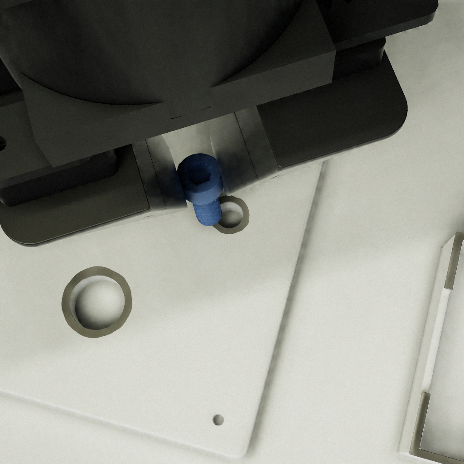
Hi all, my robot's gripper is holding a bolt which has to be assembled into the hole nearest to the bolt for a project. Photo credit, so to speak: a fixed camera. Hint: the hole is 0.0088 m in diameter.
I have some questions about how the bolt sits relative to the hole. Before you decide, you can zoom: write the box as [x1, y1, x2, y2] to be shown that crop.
[140, 150, 240, 250]
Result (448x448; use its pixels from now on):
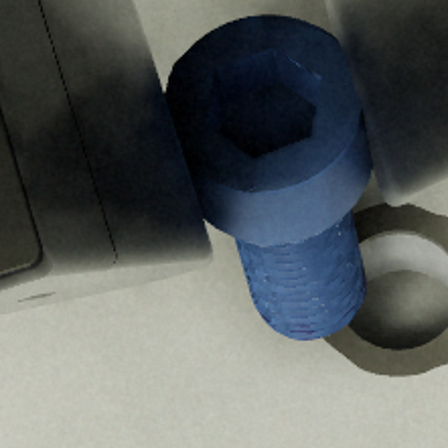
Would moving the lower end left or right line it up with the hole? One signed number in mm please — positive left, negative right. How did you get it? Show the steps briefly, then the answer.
Lower end at (308, 286), hole at (398, 289)
Gap along the axis ≈ 1.0 mm
Pushed straight in, it lands at (309, 290)
Its miss has a component of 88.1 px left
Scale that way ≈ 14.2 px/mm
Offset = 88.1 / 14.2 = 6.2 mm
=> -6.2
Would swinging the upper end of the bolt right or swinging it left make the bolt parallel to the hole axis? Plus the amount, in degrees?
1° right
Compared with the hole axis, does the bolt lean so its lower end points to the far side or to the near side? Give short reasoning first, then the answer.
Lower end at (308, 286)
20 mm back along its center line: (277, 159)
If it were straight, that would be at (289, 199)
The difference has a component of 41.8 px to the far side
At about 14.65 px/mm, that's 41.8 / 14.65 = 2.9 mm
Its upper end leans asin(2.9 / 20) = 8° that way, so its lower end points to the near side
=> Near side
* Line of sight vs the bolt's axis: 25°
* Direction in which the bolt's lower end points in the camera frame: [0.07, 0.39, 0.92]
